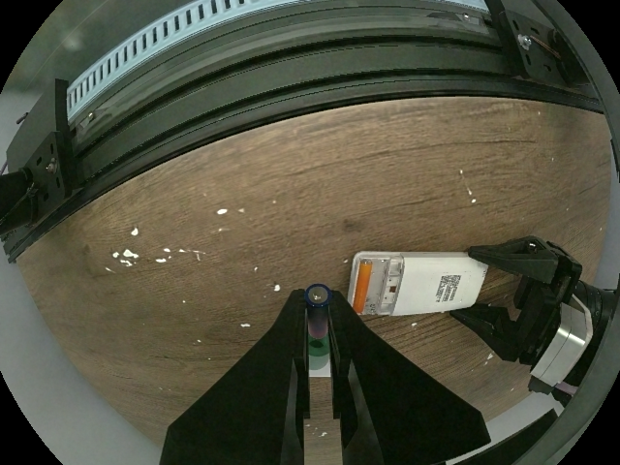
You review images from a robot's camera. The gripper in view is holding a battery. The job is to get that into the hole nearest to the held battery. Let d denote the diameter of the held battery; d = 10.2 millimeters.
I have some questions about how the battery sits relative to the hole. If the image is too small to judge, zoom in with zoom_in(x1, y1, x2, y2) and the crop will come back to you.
zoom_in(270, 280, 370, 380)
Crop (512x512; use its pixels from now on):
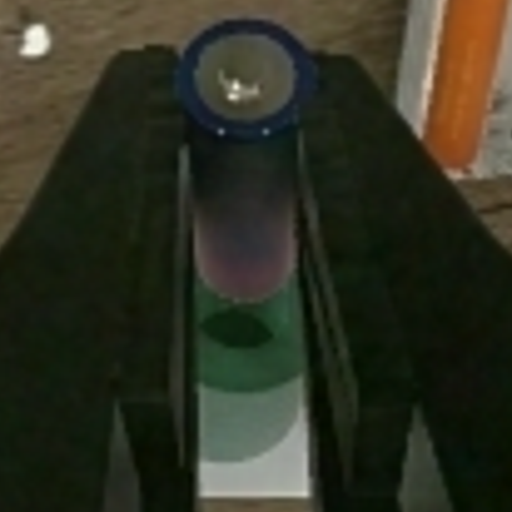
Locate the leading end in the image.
x=245, y=258
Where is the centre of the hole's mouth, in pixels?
x=241, y=305
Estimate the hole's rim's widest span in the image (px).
96 px
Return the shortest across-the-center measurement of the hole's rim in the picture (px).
86 px
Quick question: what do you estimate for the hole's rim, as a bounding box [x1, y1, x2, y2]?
[193, 262, 288, 349]
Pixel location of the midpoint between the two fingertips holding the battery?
x=245, y=121
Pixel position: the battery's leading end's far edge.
x=254, y=213
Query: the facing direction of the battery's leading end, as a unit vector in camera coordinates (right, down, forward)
[0.03, 0.67, 0.75]
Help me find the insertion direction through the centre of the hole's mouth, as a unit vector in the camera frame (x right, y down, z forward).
[-0.04, 0.73, 0.68]
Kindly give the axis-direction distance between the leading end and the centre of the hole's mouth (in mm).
22.8 mm
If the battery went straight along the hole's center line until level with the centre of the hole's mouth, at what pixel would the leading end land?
x=232, y=330
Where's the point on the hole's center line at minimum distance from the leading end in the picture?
x=256, y=229
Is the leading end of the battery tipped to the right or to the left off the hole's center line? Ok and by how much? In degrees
Right, 3.2 degrees
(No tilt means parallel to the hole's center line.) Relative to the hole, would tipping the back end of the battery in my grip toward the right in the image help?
Yes
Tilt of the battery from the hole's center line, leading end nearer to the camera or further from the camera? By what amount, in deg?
Further, 6.0 degrees
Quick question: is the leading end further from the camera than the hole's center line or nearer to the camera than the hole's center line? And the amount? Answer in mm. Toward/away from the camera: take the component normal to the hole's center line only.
Nearer, 3.5 mm
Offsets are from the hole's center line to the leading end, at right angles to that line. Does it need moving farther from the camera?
Yes.
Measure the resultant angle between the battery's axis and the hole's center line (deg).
6.8 degrees
